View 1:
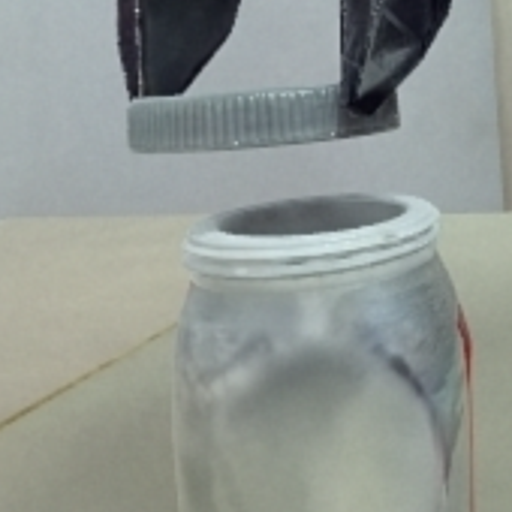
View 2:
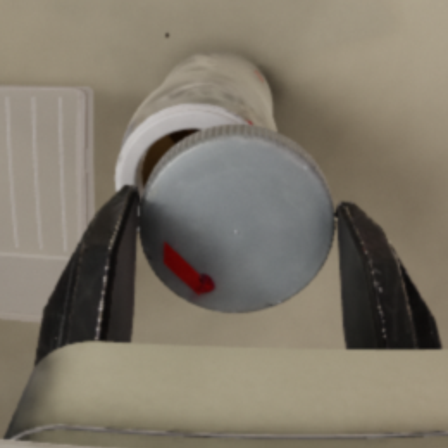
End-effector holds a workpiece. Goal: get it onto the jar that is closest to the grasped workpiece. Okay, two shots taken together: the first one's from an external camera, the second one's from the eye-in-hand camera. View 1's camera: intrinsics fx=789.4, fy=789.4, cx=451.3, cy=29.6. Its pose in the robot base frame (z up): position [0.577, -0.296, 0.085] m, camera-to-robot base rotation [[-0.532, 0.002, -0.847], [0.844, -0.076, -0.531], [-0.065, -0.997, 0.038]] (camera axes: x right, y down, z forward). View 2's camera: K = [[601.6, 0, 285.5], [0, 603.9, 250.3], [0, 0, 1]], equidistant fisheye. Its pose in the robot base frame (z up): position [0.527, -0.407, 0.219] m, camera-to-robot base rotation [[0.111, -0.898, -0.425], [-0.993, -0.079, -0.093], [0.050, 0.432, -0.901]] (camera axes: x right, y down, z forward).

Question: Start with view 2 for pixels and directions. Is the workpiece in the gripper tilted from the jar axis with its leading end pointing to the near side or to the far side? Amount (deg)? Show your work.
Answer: If it were straight, the workpiece would be seen about 22° from end-on
It's seen about 23° from end-on
Its rear end leans 23 - 22 = 1° to the far side, so its leading end points to the near side
Answer: Near side, 1°
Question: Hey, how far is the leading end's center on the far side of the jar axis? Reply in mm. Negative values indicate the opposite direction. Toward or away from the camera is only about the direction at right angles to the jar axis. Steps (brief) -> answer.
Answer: View 2: leading end at (236, 216), jar at (192, 186)
View 1: leading end at (269, 138), jar at (314, 213)
Let g be the gap along the axis, d the offset away from view 2's camera, and s the offset to the right in view 2
s ≈ 13.3 mm
In view 2 it looks 4.7 mm out along the axis: 0.35 g + 0.93 d - 0.11 s = 4.7
In view 1 it looks 15.0 mm out along the axis: 0.98 g + 0.12 d + 0.13 s = 15.0
Solving: g = 13.3 mm, d = 1.6 mm
Answer: +1.6
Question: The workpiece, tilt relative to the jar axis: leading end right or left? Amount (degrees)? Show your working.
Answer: Leading end at (236, 216)
10 mm back along its center line: (236, 232)
If it were straight, that would be at (235, 232)
The difference has a component of 0.9 px right
At about 4.01 px/mm, that's 0.9 / 4.01 = 0.2 mm
Its rear end leans asin(0.2 / 10) = 1° that way, so its leading end points left
Answer: Left, 1°
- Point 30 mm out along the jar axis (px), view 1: (305, 48)
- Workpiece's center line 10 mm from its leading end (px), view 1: (266, 86)
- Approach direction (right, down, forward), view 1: [0.07, 1.00, -0.04]
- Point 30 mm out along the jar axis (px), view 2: (181, 228)
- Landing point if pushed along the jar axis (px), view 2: (238, 199)
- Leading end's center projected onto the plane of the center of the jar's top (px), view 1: (273, 207)
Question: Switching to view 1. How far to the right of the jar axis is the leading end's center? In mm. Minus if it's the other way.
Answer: -7.5
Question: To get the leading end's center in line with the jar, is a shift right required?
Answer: Yes
